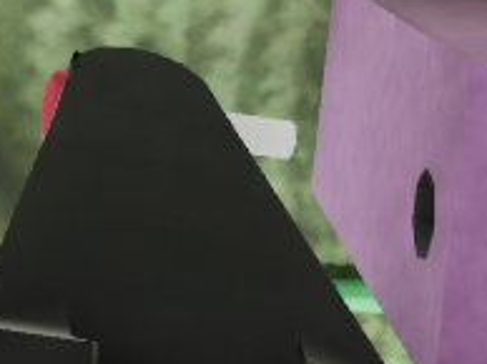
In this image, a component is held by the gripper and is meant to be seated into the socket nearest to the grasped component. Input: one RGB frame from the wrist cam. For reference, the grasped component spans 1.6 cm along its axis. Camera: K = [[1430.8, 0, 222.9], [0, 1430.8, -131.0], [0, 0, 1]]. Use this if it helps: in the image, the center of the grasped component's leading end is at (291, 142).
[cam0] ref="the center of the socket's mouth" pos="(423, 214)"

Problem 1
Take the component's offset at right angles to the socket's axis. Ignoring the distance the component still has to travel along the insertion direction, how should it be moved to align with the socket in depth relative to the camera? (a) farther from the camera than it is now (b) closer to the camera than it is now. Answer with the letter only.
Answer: b
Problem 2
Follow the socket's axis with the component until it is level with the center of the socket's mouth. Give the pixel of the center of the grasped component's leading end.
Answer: (418, 154)
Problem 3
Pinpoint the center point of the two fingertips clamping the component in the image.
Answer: (100, 73)
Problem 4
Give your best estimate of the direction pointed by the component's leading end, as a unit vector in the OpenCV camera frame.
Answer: [0.94, 0.19, 0.28]
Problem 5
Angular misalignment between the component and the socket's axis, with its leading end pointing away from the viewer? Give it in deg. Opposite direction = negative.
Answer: +12
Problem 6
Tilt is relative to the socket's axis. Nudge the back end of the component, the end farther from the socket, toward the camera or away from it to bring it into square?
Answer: Away from it
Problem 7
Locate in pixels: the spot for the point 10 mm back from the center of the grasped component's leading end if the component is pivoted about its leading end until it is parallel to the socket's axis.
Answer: (130, 127)
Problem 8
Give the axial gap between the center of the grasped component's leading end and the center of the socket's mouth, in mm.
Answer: 8.1
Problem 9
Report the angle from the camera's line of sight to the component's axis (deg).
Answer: 70
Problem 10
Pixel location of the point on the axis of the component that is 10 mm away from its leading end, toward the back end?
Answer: (136, 120)
